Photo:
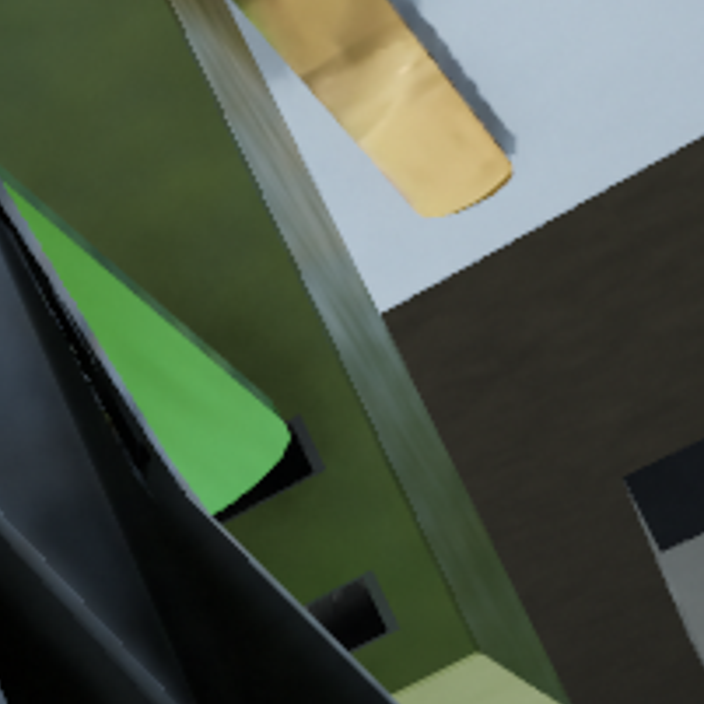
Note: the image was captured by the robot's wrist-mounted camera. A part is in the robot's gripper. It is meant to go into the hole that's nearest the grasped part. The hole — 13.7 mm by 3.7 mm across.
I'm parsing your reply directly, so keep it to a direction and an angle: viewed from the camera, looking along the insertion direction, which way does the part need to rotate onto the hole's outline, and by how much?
clockwise 7°
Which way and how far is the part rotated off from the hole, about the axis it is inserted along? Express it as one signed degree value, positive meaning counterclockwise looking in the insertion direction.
+7°
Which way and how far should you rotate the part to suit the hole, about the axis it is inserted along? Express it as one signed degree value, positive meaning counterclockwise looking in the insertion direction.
-7°
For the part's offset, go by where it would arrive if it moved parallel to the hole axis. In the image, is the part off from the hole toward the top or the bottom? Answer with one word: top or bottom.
bottom
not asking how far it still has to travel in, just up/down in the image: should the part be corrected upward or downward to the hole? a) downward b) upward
b
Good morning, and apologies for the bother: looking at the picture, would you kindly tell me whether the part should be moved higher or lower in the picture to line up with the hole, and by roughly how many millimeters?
Higher, by 0.9 mm
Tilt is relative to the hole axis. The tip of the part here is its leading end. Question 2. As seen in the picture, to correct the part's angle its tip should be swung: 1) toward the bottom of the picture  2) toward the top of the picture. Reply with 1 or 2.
2
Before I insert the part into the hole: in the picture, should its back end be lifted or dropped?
Dropped
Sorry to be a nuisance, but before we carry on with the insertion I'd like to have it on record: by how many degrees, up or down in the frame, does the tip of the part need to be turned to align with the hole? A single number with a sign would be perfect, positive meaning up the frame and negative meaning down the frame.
+4°
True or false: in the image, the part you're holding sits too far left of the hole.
False
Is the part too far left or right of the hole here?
right
